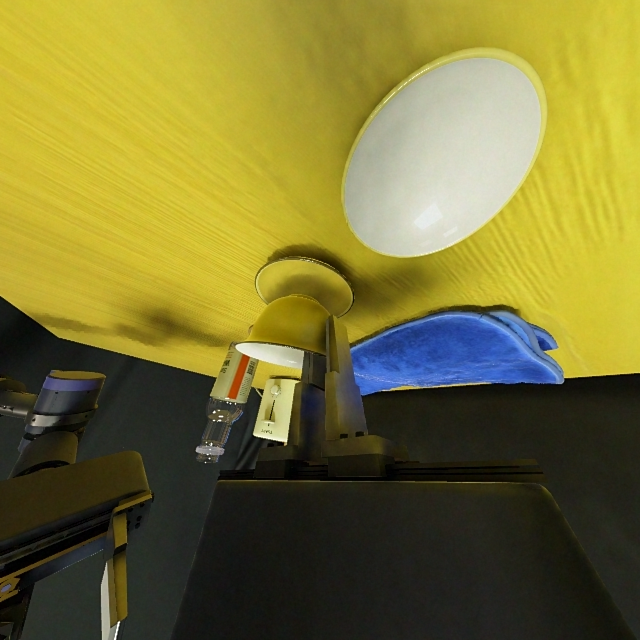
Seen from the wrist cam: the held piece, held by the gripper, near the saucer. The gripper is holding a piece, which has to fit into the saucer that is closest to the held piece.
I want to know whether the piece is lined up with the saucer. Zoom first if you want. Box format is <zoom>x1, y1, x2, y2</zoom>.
<zoom>260, 210, 430, 380</zoom>
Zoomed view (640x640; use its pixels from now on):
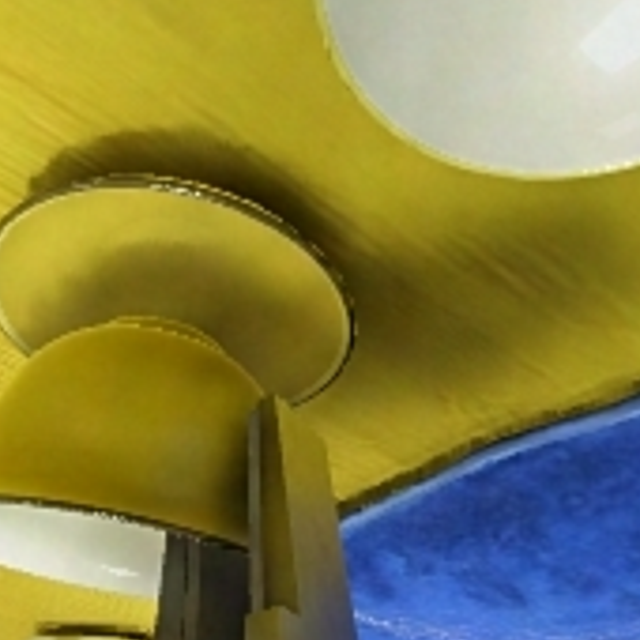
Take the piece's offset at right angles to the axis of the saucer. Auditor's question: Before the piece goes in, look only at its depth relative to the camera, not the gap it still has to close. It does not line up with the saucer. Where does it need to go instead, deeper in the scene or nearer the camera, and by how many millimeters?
Nearer the camera, 3.8 mm
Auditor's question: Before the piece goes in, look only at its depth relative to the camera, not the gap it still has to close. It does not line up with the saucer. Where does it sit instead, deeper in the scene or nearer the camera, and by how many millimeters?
Deeper in the scene, 3.8 mm
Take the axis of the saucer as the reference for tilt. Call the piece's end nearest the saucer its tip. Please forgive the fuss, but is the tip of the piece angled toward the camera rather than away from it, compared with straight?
Yes
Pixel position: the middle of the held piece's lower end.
[162, 350]
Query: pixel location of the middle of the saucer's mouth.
[166, 328]
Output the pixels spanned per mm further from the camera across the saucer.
2.3
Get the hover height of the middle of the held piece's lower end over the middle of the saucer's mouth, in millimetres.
4.3 mm
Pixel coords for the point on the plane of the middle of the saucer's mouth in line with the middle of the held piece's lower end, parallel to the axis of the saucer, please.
[165, 337]
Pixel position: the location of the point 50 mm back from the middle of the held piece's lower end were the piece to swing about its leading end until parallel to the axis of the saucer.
[121, 533]
